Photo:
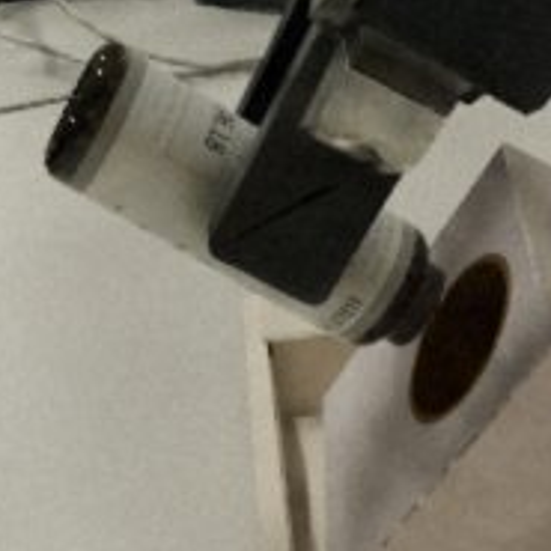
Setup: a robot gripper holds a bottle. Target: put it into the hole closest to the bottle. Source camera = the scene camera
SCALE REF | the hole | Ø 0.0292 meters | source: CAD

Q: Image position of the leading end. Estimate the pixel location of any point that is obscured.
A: (417, 307)
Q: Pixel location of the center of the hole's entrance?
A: (457, 339)
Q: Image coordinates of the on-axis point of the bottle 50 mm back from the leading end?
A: (175, 165)
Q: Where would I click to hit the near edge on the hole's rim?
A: (488, 353)
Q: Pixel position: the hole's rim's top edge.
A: (493, 261)
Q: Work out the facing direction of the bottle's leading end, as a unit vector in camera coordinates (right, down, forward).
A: [0.84, 0.40, 0.36]
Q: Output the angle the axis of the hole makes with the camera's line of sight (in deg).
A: 67 deg
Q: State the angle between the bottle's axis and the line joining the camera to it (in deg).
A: 67 deg
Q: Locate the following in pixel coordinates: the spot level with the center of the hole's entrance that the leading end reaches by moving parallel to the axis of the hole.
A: (449, 321)
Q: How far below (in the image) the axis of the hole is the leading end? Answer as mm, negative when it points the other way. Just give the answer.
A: -2.3
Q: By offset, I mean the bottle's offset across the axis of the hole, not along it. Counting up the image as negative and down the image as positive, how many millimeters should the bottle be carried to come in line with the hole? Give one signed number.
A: +2.3 mm
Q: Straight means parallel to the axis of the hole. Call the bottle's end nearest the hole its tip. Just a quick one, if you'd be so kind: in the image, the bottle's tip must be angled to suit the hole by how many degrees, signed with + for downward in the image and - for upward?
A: -6°
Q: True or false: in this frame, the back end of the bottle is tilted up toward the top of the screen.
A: True
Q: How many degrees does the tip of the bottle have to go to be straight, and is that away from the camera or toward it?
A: 2°, toward the camera
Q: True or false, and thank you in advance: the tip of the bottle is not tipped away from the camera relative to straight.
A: False
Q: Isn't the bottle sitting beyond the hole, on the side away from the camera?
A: Yes
